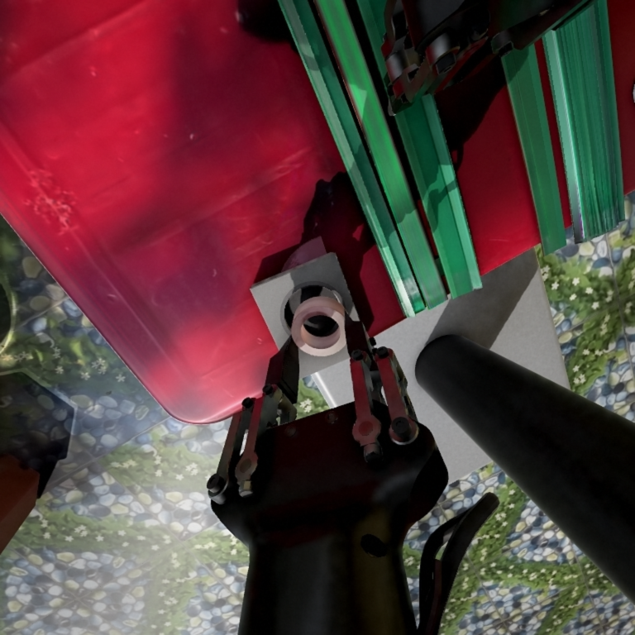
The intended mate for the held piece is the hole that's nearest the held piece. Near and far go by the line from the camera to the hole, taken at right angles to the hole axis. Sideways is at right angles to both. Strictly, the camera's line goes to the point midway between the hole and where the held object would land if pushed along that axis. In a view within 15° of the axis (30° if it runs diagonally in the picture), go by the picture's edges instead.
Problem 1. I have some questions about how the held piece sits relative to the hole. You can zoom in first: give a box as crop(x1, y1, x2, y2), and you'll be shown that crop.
crop(260, 250, 380, 370)
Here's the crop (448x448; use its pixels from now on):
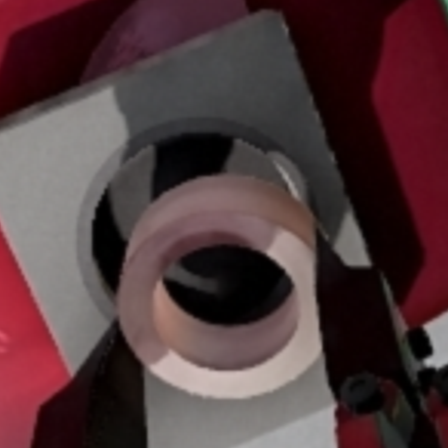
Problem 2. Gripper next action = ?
Swing the held piece's tail end 14° to the right and 9° nearer to the camera, pivoting on its leading end. Move the held piece 2.9 mm to the left and 5.8 mm nearer to the camera. Then push it straight in.
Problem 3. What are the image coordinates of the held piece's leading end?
(228, 267)
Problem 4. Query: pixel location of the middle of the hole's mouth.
(200, 241)
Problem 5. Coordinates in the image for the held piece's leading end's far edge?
(269, 345)
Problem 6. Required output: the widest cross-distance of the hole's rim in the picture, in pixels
216
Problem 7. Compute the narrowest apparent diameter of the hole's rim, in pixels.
208
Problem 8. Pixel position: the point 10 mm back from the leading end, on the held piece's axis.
(226, 292)
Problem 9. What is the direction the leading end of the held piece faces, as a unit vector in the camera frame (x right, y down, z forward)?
[0.03, -0.48, 0.88]
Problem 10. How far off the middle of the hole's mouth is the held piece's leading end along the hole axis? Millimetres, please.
6.8 mm
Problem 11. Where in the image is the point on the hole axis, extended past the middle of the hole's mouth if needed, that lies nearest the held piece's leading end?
(203, 249)
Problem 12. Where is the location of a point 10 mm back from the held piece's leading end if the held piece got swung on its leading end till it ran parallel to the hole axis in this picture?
(235, 281)
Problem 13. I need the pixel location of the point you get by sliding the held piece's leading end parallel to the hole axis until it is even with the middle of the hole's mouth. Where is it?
(223, 258)
